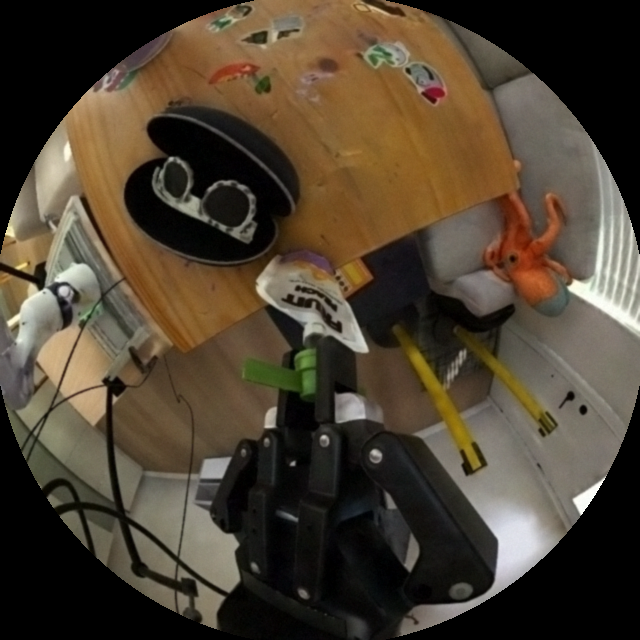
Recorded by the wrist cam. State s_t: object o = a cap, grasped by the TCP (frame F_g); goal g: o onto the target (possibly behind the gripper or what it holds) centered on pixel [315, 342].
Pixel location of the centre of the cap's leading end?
(313, 358)

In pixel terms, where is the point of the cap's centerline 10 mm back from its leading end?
(314, 377)

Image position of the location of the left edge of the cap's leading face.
(294, 359)

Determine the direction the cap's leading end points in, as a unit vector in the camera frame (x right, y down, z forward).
[-0.06, -0.78, 0.62]

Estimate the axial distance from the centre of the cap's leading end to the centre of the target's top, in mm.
9

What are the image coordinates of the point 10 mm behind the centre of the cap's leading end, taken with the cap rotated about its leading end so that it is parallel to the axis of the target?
(314, 371)

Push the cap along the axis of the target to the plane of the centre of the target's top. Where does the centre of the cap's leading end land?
(312, 347)

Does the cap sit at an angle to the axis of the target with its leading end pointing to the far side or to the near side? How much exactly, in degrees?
25 degrees to the near side

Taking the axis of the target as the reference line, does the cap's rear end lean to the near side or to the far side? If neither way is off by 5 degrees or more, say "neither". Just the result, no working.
Far side

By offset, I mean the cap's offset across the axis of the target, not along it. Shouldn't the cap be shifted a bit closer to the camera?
Yes

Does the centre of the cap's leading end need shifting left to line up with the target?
No

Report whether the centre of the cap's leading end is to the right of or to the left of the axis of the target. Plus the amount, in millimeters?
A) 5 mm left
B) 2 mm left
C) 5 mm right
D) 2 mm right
B

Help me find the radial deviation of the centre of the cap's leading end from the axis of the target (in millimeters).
3
